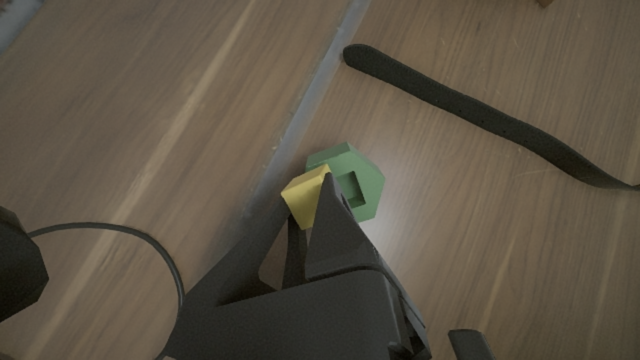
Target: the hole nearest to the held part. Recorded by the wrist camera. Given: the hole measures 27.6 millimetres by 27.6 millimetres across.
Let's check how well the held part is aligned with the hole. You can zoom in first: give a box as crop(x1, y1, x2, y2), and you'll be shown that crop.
crop(220, 90, 400, 270)
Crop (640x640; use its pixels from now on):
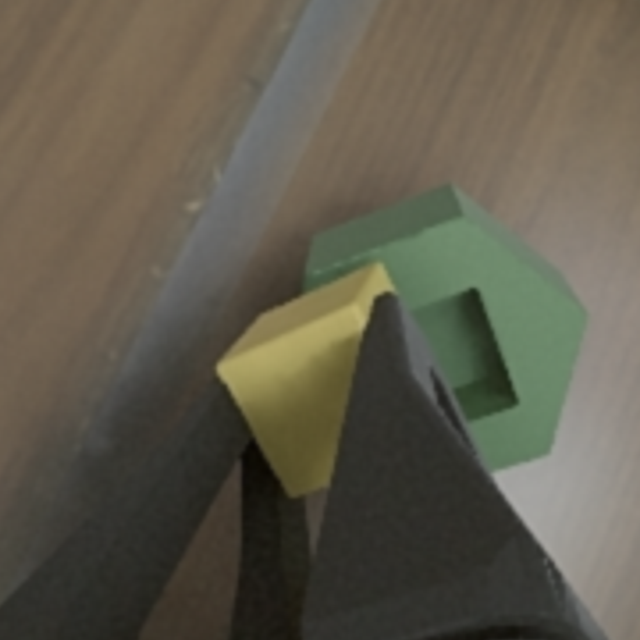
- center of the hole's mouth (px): x=432, y=370
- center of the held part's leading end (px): x=350, y=348
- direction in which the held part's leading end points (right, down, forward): [0.17, -0.32, 0.93]
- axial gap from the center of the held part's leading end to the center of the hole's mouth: 6 mm
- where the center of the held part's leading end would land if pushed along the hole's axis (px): x=351, y=336
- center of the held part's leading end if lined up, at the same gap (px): x=435, y=383
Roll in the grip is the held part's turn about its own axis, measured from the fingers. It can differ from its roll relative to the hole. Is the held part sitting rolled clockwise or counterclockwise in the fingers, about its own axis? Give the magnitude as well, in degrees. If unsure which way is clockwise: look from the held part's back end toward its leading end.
1° counterclockwise
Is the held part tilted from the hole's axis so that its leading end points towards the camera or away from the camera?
away
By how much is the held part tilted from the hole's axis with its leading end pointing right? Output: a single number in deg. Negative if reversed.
9
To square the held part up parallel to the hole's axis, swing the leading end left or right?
left
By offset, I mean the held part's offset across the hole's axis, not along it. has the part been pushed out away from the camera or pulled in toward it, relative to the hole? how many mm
pulled in toward the camera, 9 mm
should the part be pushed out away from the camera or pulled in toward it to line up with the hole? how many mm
pushed out away from the camera, 9 mm
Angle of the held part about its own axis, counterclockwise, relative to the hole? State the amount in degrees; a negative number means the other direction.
6
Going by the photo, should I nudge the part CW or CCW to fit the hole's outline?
Nudge it 6° CW.
